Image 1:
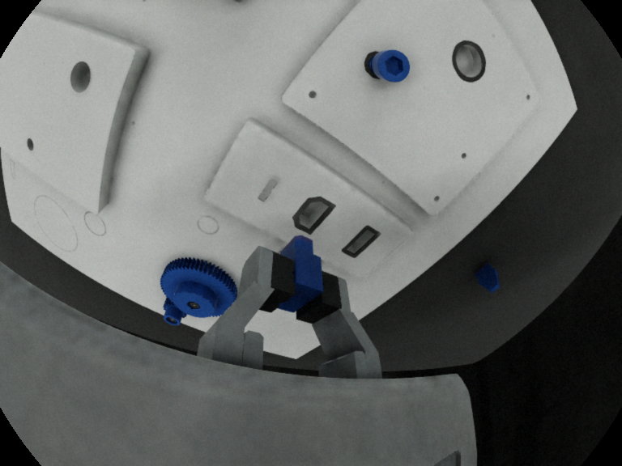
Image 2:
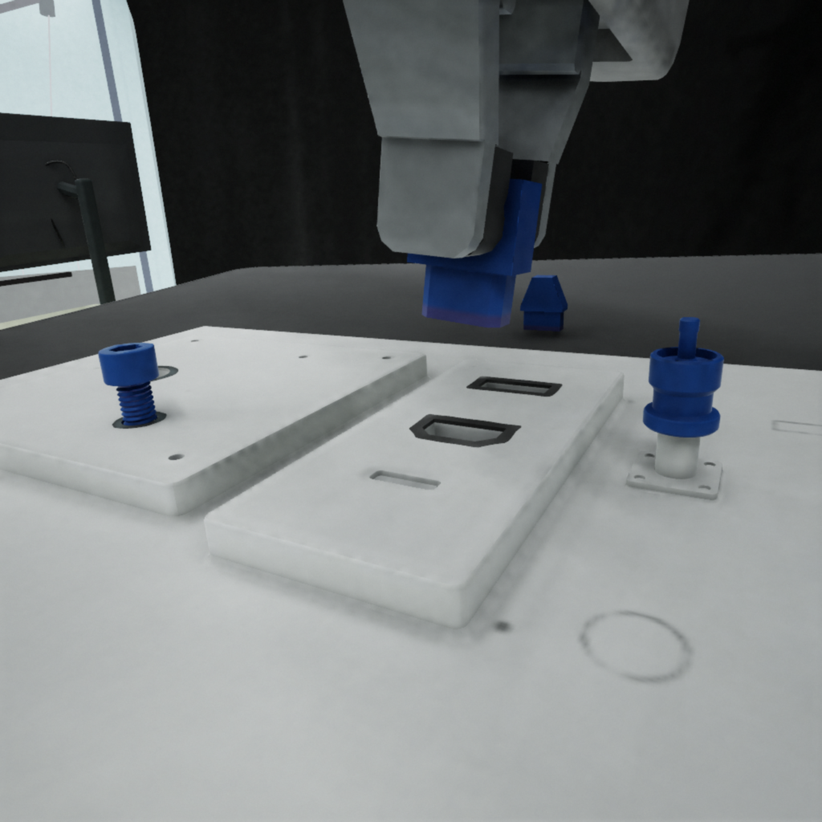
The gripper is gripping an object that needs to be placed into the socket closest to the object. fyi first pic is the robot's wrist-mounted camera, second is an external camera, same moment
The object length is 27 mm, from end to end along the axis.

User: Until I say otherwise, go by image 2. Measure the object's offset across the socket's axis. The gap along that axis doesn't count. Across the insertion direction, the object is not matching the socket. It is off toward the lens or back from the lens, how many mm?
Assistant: Toward the lens, 9.3 mm.

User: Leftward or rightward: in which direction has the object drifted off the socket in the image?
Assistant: Rightward

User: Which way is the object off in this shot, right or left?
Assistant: It's off to the right.

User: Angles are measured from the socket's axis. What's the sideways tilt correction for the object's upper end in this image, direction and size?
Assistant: Left, 7°

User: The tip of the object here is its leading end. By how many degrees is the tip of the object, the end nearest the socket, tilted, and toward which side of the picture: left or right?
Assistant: 7° to the left

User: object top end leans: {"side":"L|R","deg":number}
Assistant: {"side":"R","deg":7}
